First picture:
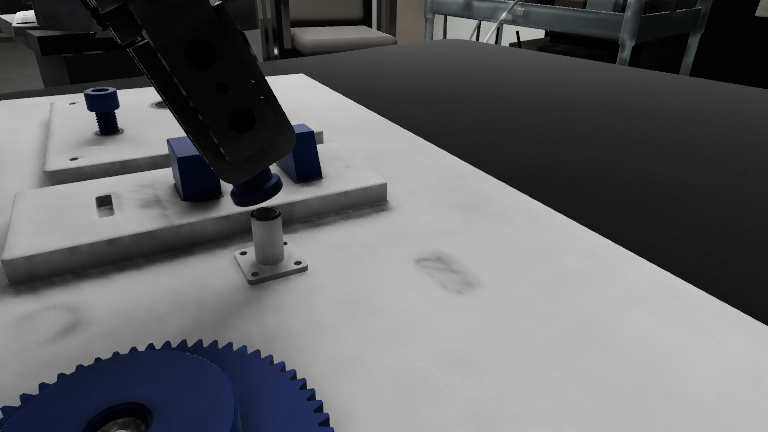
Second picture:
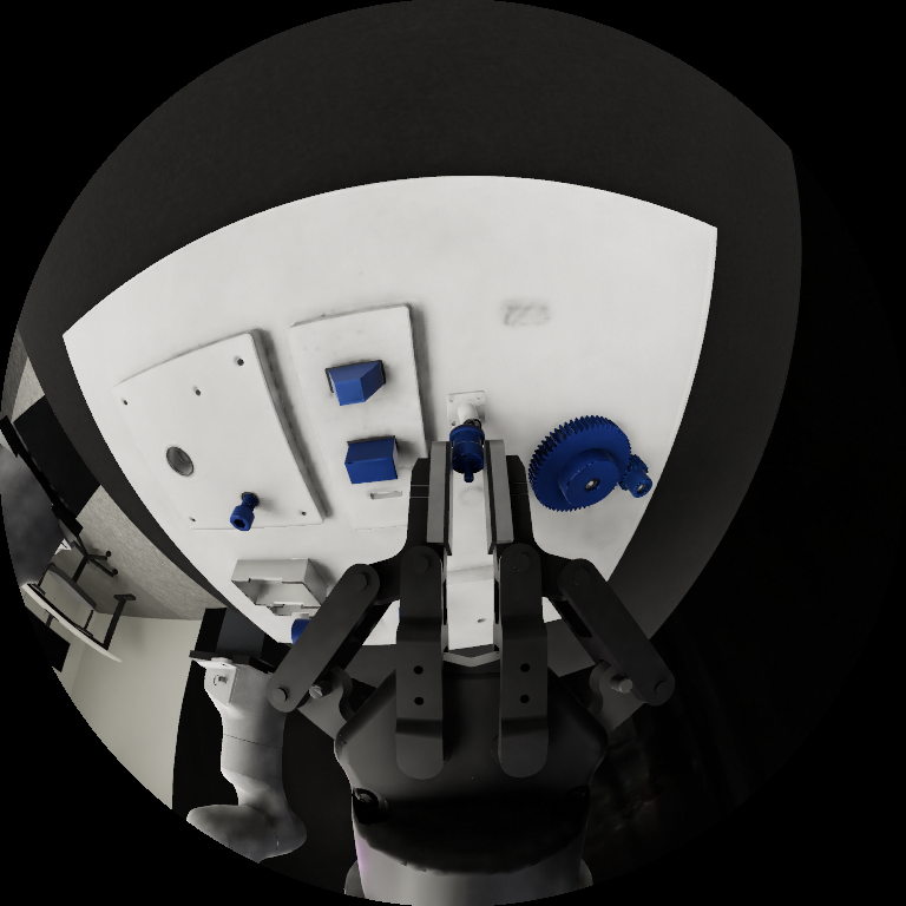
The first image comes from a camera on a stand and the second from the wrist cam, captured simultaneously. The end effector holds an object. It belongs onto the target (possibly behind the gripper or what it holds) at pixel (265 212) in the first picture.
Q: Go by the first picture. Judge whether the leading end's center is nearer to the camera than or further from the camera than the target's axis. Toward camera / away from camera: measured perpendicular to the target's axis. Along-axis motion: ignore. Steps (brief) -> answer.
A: The first picture: leading end at (259, 194), target at (265, 212)
The second picture: leading end at (466, 435), target at (472, 427)
Let g be the gap along the axis, d the offset away from the first picture's camera, and s the offset to the right in the first picture
s ≈ -1.3 mm
In the first picture it looks 5.2 mm out along the axis: 0.9 g + 0.44 d = 5.2
In the second picture it looks -3.0 mm across the axis (right is positive): -0.88 d + 0.47 s = -3.0
Solving: g = 4.5 mm, d = 2.7 mm
So: Further
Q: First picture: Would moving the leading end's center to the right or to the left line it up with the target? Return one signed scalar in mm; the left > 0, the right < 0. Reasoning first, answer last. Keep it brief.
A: Leading end at (259, 194), target at (265, 212)
Gap along the axis ≈ 4.5 mm
Pushed straight on, it lands at (260, 208)
Its miss has a component of 4.8 px to the left
Scale that way ≈ 3.66 px/mm
Offset = 4.8 / 3.66 = 1.3 mm
So: -1.3
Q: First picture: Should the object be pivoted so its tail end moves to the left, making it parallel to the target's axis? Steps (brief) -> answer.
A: Leading end at (259, 194)
10 mm back along its center line: (244, 162)
If it were straight, that would be at (255, 160)
The difference has a component of 10.7 px to the left
At about 3.82 px/mm, that's 10.7 / 3.82 = 2.8 mm
Its tail end leans asin(2.8 / 10) = 16° that way, so its leading end points to the right
So: No
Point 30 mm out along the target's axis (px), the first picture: (255, 106)
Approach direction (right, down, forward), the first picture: [-0.02, 0.89, 0.46]
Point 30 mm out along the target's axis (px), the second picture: (486, 473)
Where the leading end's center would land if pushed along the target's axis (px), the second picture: (465, 429)
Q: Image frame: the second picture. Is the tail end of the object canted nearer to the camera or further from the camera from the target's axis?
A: Further
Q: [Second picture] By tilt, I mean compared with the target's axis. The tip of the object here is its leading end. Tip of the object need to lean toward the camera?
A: No
